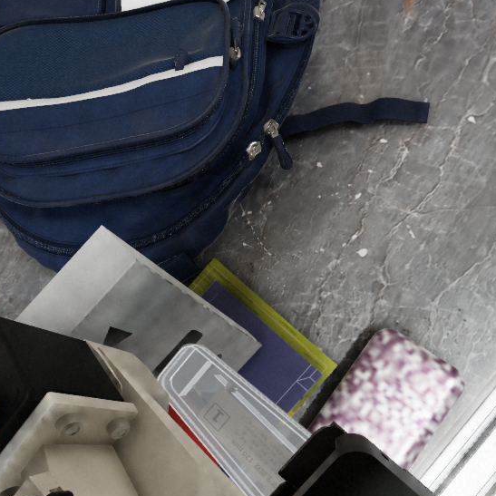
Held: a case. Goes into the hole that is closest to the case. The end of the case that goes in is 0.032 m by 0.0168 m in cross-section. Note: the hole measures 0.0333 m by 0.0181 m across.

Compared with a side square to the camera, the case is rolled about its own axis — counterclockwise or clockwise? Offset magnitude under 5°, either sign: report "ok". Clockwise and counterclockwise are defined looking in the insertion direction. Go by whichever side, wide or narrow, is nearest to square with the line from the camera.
counterclockwise
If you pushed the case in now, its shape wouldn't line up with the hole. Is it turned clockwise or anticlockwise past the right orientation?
It's turned anticlockwise past it.
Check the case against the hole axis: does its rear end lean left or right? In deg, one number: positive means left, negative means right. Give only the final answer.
-1
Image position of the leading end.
(175, 361)
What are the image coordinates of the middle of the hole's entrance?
(176, 355)
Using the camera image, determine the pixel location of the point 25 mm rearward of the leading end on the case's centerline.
(208, 394)
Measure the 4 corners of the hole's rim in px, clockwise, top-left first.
(192, 328), (204, 334), (162, 379), (146, 377)
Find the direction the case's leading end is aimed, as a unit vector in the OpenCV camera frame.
[-0.72, -0.66, 0.22]
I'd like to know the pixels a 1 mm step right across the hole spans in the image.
2.0
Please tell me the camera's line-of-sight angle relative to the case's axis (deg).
69
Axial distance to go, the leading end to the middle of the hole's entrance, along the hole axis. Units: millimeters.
1 mm
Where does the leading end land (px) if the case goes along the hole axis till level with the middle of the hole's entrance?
(173, 359)
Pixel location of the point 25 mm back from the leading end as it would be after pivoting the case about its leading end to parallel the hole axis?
(207, 394)
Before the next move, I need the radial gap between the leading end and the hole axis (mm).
3
